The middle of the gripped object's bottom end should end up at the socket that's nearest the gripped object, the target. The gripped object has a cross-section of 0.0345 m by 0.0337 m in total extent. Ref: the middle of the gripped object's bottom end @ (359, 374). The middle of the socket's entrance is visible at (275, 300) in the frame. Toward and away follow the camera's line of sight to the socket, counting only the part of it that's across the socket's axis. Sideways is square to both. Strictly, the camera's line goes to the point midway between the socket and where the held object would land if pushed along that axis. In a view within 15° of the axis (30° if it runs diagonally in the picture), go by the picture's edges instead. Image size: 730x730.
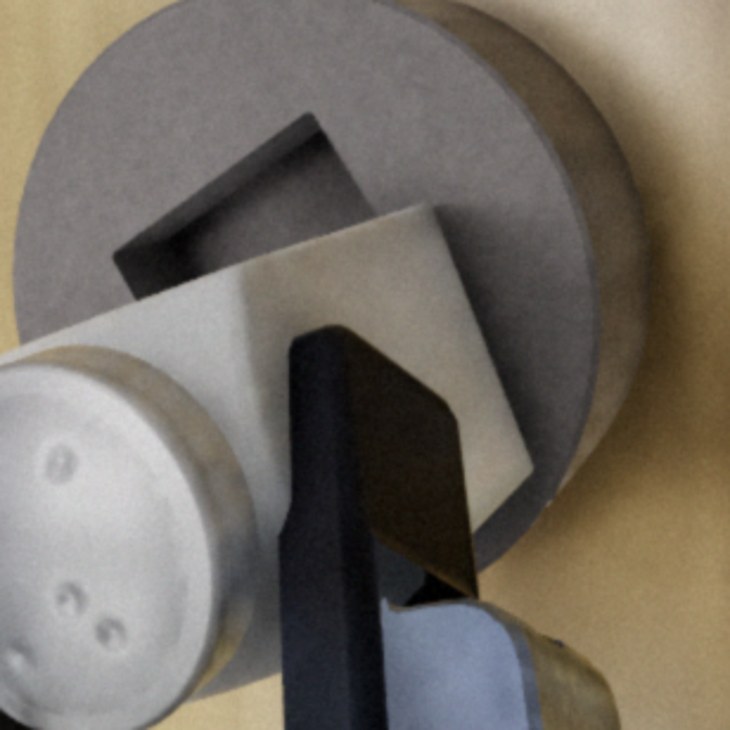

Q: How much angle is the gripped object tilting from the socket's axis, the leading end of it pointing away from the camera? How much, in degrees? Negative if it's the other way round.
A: -1
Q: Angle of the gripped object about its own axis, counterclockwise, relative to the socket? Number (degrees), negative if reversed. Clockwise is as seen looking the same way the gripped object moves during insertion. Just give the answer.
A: -12
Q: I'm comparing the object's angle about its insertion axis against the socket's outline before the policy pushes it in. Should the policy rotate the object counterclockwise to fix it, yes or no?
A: Yes.
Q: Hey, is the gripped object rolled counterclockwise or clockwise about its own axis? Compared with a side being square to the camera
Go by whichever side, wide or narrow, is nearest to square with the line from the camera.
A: Clockwise
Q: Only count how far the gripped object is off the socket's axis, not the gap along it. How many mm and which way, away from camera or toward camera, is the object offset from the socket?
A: 6.4 mm toward the camera.
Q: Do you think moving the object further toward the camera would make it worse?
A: Yes
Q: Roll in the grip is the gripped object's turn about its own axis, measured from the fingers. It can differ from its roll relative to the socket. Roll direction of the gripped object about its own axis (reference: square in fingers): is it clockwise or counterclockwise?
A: Clockwise
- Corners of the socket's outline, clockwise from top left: (109, 254), (310, 109), (461, 352), (241, 485)
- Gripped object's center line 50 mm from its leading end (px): (148, 497)
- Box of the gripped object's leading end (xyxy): [201, 200, 537, 538]
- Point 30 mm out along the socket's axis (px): (158, 347)
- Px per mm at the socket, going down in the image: 7.9
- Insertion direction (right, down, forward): [0.43, -0.04, 0.90]
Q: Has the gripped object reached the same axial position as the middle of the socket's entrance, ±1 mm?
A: Yes
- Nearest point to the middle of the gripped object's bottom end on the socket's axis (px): (274, 301)
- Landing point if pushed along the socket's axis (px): (361, 373)
